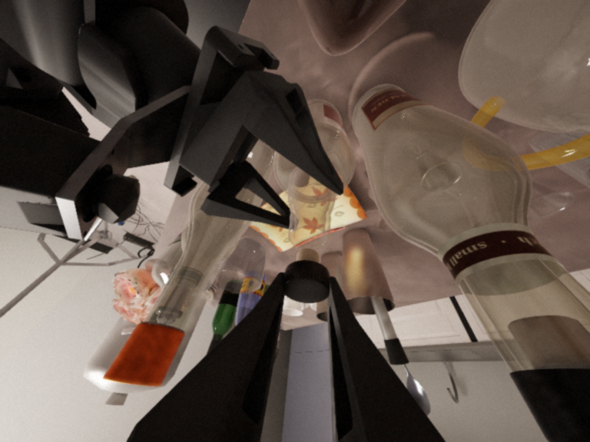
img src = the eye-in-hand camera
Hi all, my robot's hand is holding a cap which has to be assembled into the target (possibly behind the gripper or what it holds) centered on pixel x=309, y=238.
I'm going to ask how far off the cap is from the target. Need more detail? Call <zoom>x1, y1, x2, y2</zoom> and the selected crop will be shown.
<zoom>230, 210, 340, 320</zoom>
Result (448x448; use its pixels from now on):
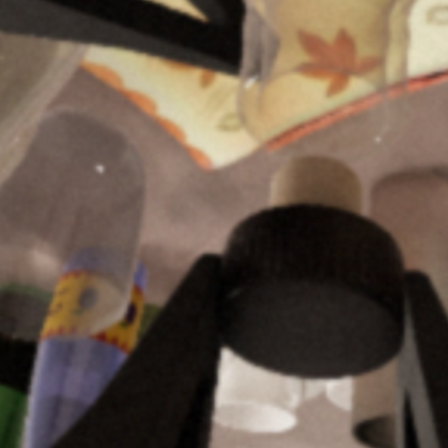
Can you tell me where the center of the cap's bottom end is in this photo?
(317, 183)
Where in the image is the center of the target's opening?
(321, 115)
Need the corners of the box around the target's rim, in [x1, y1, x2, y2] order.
[255, 70, 388, 155]
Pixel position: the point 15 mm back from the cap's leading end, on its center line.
(312, 259)
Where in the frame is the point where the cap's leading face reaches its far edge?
(315, 211)
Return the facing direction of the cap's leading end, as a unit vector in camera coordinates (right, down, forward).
[0.10, -0.63, 0.77]
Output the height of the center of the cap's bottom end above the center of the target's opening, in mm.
9.2 mm
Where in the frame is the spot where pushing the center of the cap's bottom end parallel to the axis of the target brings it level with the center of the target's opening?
(319, 140)
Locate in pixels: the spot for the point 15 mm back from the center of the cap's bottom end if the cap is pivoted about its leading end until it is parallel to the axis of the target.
(312, 264)
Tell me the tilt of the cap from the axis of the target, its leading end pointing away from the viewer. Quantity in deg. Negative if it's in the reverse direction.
6
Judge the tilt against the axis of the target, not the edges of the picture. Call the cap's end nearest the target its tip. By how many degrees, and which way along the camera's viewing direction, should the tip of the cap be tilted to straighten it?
6° toward the camera
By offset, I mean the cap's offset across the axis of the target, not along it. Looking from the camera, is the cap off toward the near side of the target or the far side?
Far side
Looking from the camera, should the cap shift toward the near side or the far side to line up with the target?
Near side
